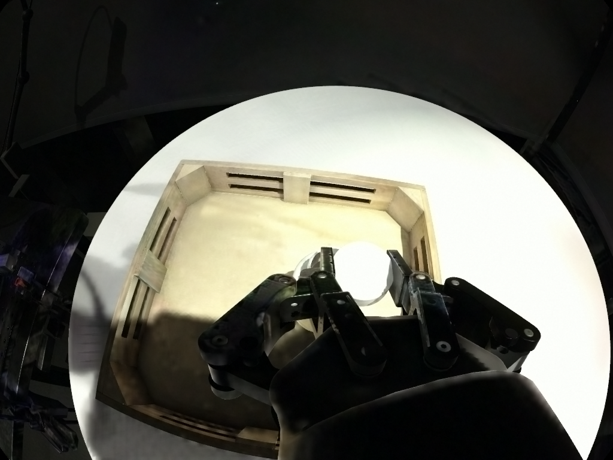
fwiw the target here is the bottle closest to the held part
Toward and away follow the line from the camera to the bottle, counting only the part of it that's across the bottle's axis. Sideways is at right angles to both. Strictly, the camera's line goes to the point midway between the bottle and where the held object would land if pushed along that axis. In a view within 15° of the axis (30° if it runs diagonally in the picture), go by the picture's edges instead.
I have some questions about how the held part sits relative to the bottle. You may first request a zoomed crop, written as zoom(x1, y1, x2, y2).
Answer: zoom(270, 210, 420, 360)
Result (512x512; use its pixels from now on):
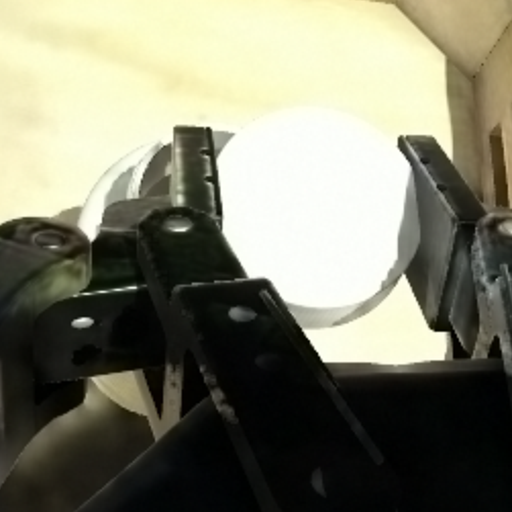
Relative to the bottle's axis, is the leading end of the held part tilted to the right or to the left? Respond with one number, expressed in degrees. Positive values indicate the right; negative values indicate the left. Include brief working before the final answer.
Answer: Leading end at [306, 227]
10 mm back along its center line: [316, 204]
If it were straight, that would be at [319, 206]
The difference has a component of 3.4 px to the left
At about 5.58 px/mm, that's 3.4 / 5.58 = 0.6 mm
Its top leans asin(0.6 / 10) = 3° that way, so its leading end points to the right
Answer: 3
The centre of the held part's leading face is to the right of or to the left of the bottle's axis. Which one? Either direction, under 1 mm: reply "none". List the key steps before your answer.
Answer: Leading end at [306, 227], bottle at [219, 200]
Gap along the axis ≈ 6.8 mm
Pushed straight on, it lands at [298, 240]
Its miss has a component of 89.0 px to the right
Scale that way ≈ 5.11 px/mm
Offset = 89.0 / 5.11 = 17.4 mm
Answer: right
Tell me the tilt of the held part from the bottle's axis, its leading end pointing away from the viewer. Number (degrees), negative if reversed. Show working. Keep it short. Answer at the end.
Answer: Leading end at [306, 227]
10 mm back along its center line: [316, 204]
If it were straight, that would be at [319, 206]
The difference has a component of 0.5 px away from the viewer
At about 5.02 px/mm, that's 0.5 / 5.02 = 0.1 mm
Its top leans asin(0.1 / 10) = 1° that way, so its leading end points toward the viewer
Answer: -1
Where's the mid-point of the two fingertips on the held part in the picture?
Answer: [299, 176]
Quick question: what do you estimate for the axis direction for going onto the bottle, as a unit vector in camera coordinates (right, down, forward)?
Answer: [-0.05, 0.53, 0.84]
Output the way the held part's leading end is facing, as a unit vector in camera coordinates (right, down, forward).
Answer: [0.00, 0.57, 0.82]
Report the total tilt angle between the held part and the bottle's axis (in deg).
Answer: 4
